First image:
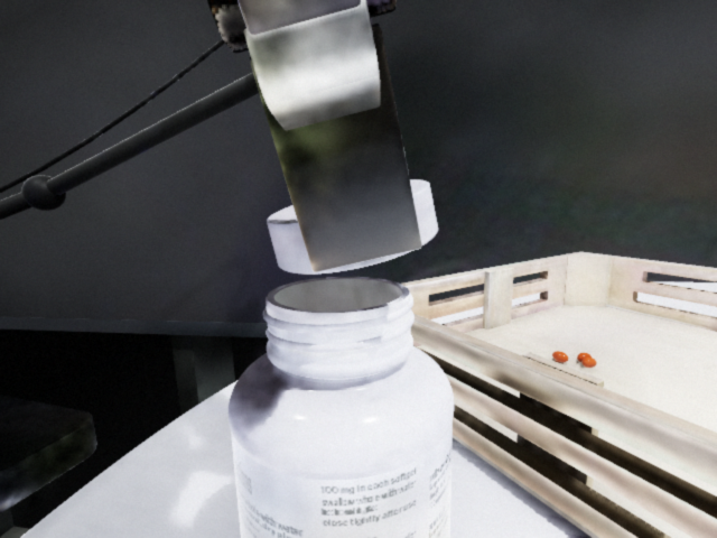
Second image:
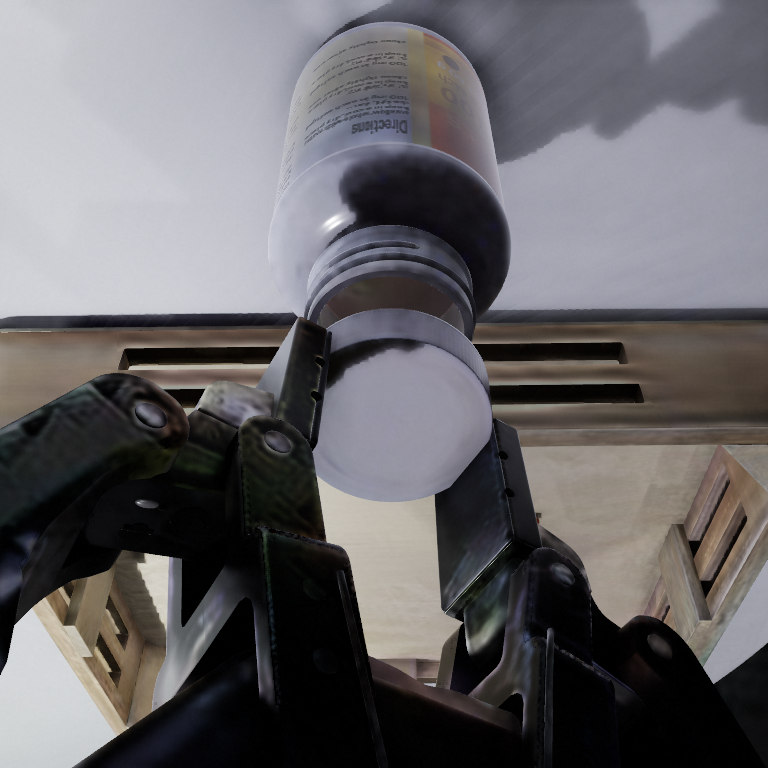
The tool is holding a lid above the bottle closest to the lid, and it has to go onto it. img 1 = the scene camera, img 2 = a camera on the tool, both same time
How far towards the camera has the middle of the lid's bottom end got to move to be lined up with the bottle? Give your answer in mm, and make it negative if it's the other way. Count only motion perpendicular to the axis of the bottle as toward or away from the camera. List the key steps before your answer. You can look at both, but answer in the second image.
The second image: leading end at [391, 394], bottle at [390, 335]
The first image: leading end at [357, 243], bottle at [338, 291]
Let g be the gap along the axis, d the offset away from the second image's camera, and s the offset to the right in the second image
s ≈ 0.1 mm
In the second image it looks 11.9 mm out along the axis: 0.68 g + 0.73 d = 11.9
In the first image it looks 11.7 mm out along the axis: 0.97 g + 0.12 d + 0.22 s = 11.7
Solving: g = 11.3 mm, d = 5.7 mm
So: 5.7
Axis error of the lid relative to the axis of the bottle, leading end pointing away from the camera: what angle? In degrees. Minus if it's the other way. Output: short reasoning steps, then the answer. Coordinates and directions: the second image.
Leading end at [391, 394]
10 mm back along its center line: [391, 422]
If it were straight, that would be at [391, 431]
The difference has a component of 7.6 px nearer to the camera
At about 3.35 px/mm, that's 7.6 / 3.35 = 2.3 mm
Its rear end leans asin(2.3 / 10) = 13° that way, so its leading end points further from the camera
So: 13
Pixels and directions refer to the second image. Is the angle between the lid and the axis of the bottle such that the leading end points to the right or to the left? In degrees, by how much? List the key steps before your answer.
Leading end at [391, 394]
10 mm back along its center line: [391, 422]
If it were straight, that would be at [391, 431]
The difference has a component of 0.4 px to the left
At about 5.11 px/mm, that's 0.4 / 5.11 = 0.1 mm
Its rear end leans asin(0.1 / 10) = 1° that way, so its leading end points to the right
So: Right, 1°
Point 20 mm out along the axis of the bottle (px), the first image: [335, 209]
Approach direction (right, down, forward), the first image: [0.02, 0.98, 0.20]
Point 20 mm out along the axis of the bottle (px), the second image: [390, 406]
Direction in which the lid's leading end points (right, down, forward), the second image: [0.01, -0.54, 0.84]
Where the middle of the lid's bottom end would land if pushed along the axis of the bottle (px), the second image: [391, 355]
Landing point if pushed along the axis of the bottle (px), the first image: [358, 288]
